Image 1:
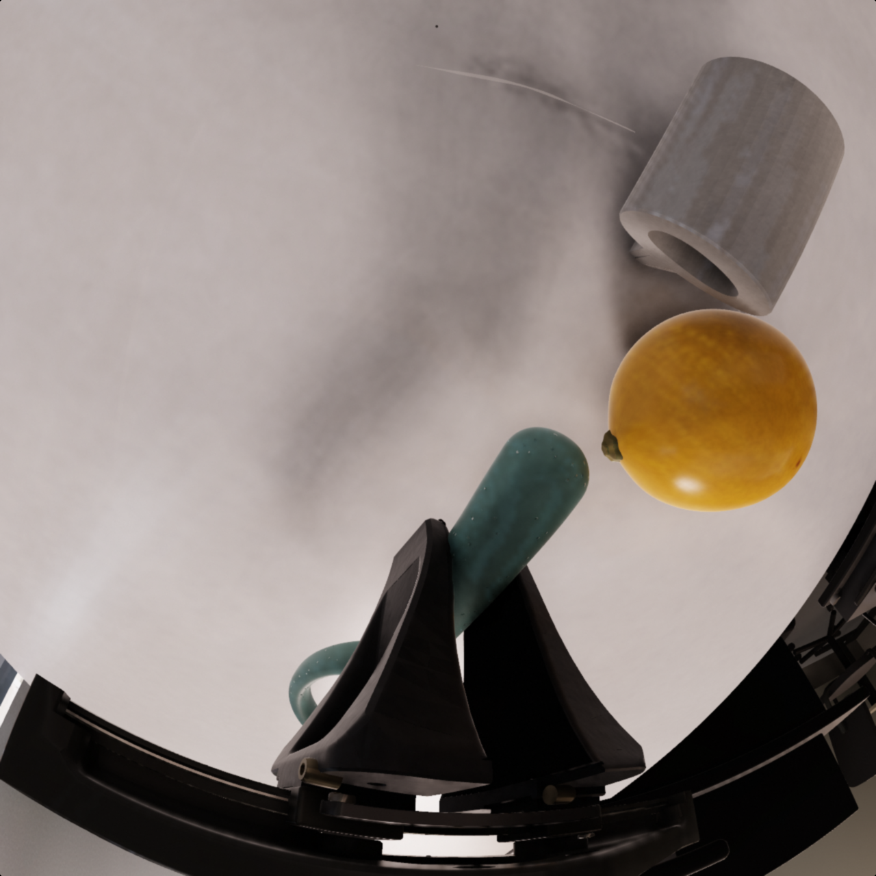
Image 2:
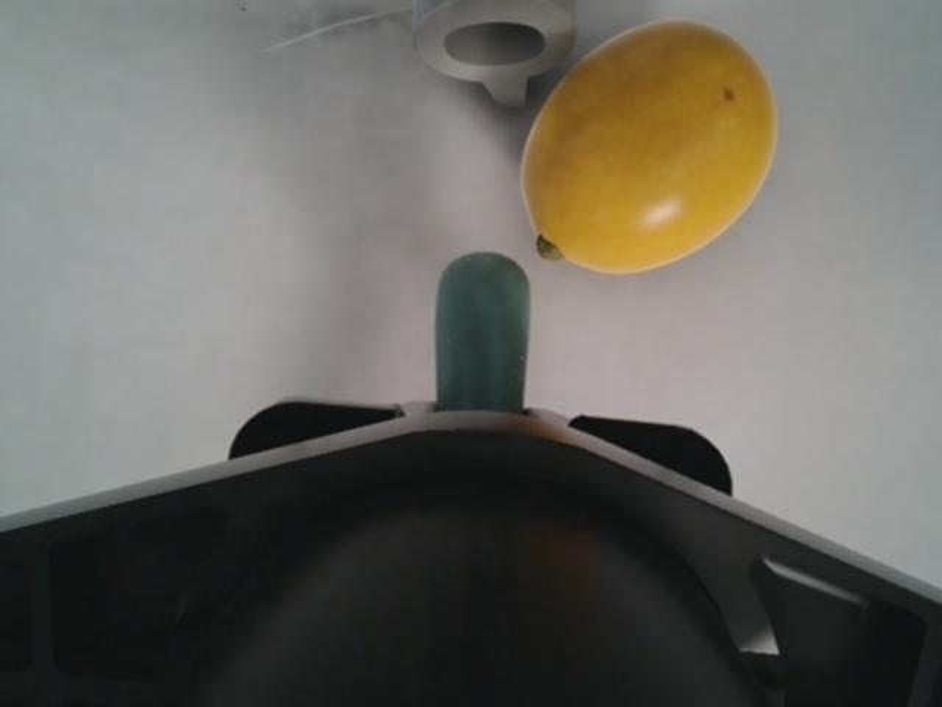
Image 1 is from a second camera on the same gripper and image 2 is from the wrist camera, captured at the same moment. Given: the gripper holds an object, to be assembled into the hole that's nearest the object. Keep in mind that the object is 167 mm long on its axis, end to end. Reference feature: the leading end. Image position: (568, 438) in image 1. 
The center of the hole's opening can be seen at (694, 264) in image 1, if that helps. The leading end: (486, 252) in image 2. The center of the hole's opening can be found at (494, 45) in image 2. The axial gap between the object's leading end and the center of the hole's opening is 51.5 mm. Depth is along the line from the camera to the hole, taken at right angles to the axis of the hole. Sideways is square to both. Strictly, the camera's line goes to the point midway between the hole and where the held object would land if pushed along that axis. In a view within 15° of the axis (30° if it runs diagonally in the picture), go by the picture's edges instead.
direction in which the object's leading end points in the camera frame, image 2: [0.06, -1.00, 0.03]
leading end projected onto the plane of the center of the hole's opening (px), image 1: (683, 257)
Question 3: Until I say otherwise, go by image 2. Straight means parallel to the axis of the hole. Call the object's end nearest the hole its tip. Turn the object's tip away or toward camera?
toward
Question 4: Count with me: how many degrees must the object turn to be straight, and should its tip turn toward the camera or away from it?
4 degrees, toward the camera.
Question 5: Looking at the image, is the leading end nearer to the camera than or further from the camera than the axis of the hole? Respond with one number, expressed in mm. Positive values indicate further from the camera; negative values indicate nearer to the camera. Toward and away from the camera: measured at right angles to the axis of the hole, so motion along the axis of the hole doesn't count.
2.3
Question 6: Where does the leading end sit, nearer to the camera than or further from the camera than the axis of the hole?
further
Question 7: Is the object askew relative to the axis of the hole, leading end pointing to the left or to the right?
right
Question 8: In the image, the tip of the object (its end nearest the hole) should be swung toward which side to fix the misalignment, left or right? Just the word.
left
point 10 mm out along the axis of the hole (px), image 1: (673, 299)
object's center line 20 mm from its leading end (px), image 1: (521, 500)
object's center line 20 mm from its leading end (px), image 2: (481, 329)
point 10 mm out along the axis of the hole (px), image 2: (494, 85)
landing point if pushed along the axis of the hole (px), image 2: (486, 50)
